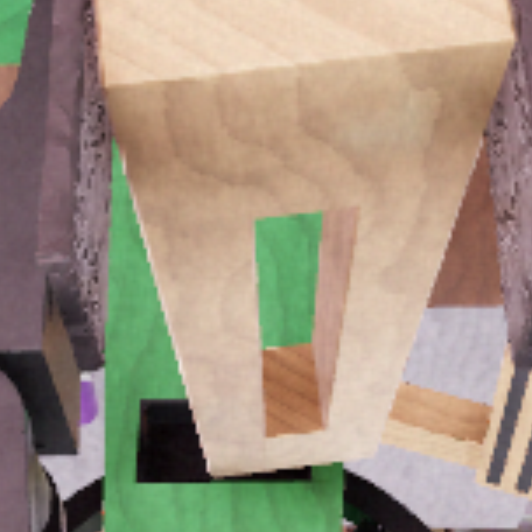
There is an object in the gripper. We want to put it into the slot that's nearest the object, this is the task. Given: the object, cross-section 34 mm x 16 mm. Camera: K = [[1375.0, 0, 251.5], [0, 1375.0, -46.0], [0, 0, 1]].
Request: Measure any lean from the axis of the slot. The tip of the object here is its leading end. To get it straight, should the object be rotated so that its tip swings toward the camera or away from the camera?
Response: Toward the camera

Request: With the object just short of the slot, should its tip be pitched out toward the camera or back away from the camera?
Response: Out toward the camera

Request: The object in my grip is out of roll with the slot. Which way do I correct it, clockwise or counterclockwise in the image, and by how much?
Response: Clockwise, by 7°.

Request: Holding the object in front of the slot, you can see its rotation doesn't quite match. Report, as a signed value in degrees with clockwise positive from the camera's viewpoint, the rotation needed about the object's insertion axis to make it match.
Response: +7 degrees

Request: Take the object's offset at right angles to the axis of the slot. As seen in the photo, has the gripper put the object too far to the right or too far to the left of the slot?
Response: It has put it too far to the right.
